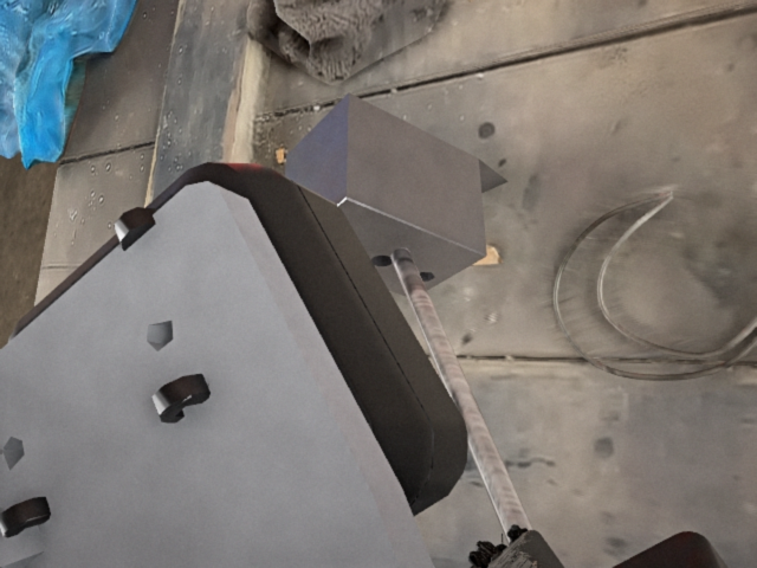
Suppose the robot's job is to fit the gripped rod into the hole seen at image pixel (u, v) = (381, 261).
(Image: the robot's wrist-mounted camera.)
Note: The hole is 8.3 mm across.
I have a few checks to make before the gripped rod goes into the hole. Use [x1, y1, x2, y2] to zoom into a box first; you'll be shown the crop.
[310, 170, 490, 350]
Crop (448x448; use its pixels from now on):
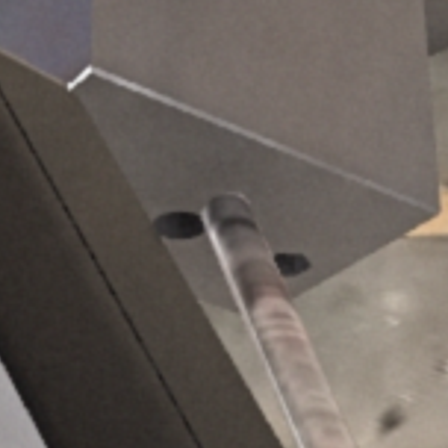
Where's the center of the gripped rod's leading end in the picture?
[225, 211]
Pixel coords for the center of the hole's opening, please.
[179, 225]
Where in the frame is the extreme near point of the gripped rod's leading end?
[223, 192]
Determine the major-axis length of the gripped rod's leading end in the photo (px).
49 px
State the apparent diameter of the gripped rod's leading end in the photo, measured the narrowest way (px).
35 px
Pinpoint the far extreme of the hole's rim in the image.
[179, 239]
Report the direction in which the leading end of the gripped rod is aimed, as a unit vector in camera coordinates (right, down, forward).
[-0.25, -0.66, 0.70]
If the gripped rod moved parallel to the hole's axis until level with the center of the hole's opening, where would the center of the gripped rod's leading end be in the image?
[224, 168]
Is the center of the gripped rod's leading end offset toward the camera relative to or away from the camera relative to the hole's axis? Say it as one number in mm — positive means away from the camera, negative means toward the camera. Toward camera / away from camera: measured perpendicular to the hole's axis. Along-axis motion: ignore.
-15.9
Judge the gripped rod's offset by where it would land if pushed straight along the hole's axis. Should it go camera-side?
No.
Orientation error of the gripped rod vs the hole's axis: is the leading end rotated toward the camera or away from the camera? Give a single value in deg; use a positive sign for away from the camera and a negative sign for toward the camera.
+18
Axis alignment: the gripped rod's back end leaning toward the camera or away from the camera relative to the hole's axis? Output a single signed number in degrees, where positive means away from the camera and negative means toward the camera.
-18
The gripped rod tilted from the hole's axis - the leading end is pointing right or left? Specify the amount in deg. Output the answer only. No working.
Left, 15 degrees
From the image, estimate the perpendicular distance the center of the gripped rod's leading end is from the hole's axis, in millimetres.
17.2 mm
